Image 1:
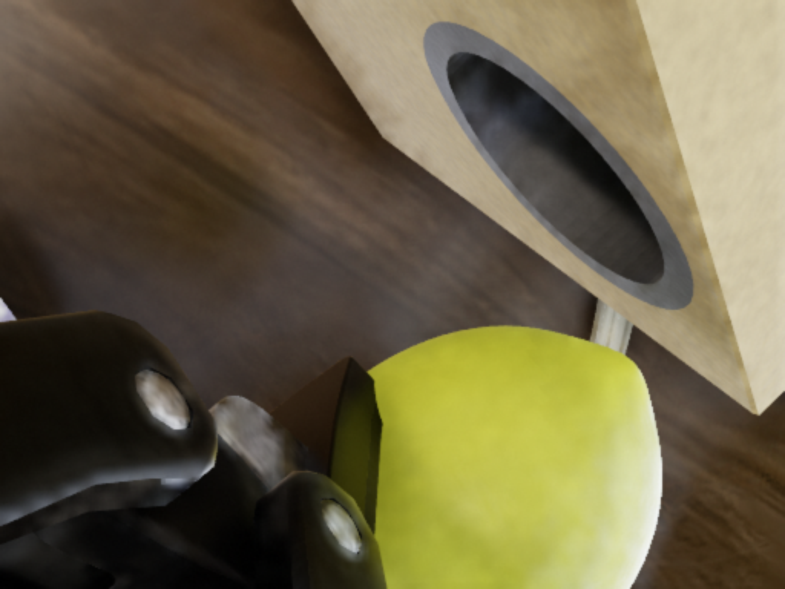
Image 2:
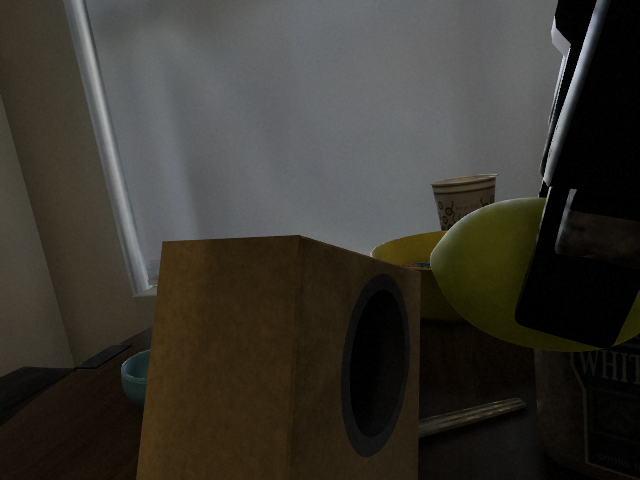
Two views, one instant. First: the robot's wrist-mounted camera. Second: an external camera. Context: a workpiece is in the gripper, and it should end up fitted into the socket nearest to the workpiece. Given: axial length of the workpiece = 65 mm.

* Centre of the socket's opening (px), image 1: (549, 172)
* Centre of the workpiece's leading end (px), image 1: (635, 364)
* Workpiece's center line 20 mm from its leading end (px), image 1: (521, 458)
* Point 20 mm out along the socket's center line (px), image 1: (459, 256)
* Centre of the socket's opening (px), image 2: (381, 360)
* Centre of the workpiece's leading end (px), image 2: (430, 257)
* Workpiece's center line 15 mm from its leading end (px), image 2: (477, 264)
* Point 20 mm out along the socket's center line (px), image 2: (441, 368)
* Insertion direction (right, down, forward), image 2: [-0.86, 0.03, 0.51]
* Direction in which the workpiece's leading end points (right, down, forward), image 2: [-0.90, -0.13, 0.41]
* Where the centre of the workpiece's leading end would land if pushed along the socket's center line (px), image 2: (385, 258)
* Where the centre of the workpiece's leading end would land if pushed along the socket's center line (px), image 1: (719, 284)
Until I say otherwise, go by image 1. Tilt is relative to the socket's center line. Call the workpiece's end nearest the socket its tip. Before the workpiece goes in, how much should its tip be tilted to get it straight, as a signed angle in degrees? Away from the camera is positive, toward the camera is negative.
+10.7°
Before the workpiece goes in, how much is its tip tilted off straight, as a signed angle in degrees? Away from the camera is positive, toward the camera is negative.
-10.7°
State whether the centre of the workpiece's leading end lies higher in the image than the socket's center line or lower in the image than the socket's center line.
Lower
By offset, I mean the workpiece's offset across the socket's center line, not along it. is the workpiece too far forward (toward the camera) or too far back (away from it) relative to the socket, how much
too far forward, 20 mm
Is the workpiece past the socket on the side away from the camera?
No
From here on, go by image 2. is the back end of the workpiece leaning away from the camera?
yes
